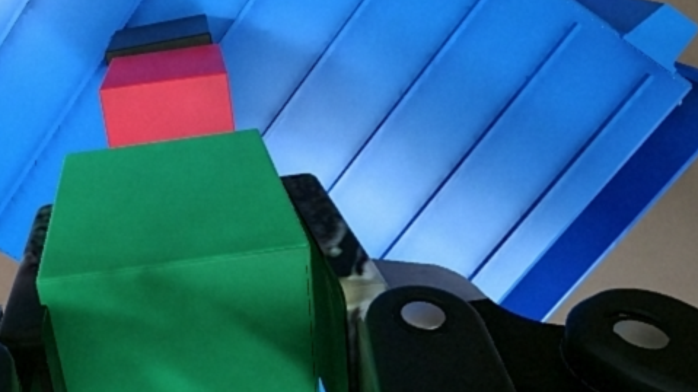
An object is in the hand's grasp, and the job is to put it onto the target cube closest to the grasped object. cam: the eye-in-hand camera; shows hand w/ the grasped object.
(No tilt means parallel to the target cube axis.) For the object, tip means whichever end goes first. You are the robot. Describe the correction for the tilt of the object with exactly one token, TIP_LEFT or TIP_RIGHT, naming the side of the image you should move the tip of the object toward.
TIP_RIGHT
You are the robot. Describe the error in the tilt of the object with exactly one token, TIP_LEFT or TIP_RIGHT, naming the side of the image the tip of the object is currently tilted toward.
TIP_LEFT
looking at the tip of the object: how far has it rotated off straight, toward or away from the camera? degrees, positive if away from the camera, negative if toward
-4.2°
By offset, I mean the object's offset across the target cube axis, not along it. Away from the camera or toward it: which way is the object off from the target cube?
toward
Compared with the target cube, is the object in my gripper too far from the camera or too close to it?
It's too close to the camera.
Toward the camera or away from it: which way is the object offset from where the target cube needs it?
Toward
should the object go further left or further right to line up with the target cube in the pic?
further left
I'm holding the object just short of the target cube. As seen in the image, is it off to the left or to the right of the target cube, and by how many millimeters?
To the right, 0.8 mm
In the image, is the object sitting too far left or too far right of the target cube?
Right
